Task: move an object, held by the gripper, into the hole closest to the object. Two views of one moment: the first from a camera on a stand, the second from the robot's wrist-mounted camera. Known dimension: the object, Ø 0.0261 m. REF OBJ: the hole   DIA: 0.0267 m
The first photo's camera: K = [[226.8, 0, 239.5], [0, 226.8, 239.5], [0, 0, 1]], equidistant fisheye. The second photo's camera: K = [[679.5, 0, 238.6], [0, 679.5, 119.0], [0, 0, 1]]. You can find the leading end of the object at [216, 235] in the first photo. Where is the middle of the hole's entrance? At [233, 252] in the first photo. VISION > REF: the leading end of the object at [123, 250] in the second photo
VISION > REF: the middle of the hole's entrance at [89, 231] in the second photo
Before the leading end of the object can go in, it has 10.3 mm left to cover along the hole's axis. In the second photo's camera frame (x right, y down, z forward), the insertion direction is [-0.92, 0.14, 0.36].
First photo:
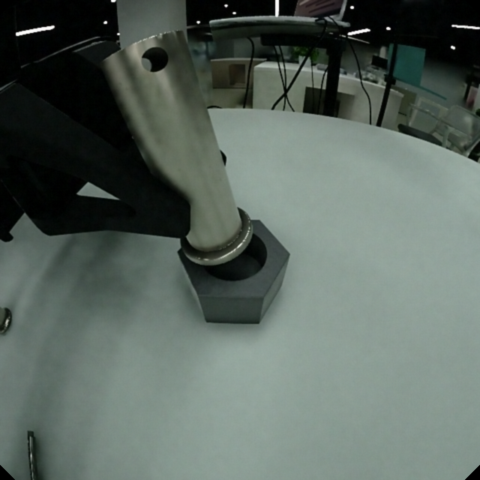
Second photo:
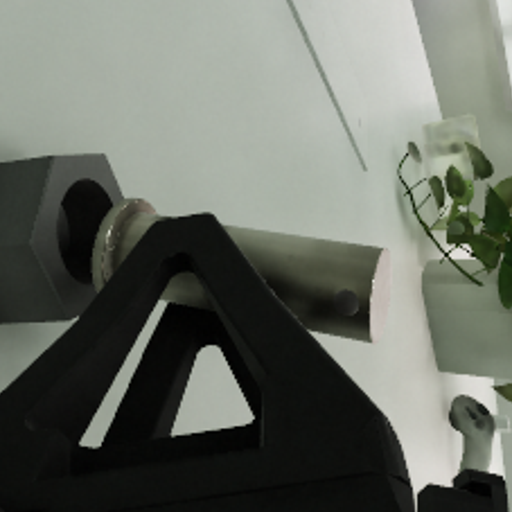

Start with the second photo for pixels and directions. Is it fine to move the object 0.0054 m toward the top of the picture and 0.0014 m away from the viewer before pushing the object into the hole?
No. Tilt the object's tail end 12 degrees toward the top of the picture and 2 degrees away from the viewer, pivoting on its leading end. Then make that move, and push it straight in.
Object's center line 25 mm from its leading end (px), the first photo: [192, 178]
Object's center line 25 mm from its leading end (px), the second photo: [214, 266]
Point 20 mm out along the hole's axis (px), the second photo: [159, 224]
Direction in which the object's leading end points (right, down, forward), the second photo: [-0.91, -0.07, 0.41]
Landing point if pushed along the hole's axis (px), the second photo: [87, 253]
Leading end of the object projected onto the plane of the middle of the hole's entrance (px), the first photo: [218, 254]
